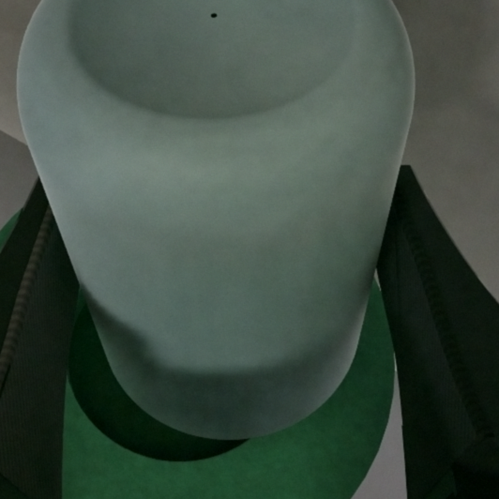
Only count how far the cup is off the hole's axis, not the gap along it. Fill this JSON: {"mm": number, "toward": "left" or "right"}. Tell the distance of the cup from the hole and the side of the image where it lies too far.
{"mm": 11.2, "toward": "right"}
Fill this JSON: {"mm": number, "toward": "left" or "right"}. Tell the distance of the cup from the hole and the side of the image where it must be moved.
{"mm": 11.2, "toward": "left"}
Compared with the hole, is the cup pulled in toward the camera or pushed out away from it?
Pushed out
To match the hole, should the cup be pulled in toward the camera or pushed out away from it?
Pulled in
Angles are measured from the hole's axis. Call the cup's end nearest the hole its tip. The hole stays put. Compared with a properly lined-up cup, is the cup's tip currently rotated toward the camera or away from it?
The tip is rotated 7° toward the camera.
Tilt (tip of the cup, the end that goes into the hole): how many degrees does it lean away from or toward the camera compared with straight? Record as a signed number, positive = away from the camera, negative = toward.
-7°
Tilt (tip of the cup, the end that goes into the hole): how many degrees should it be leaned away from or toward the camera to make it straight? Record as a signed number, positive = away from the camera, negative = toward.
7°
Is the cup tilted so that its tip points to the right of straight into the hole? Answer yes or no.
yes
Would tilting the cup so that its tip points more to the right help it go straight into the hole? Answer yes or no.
no
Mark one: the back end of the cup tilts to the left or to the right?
left
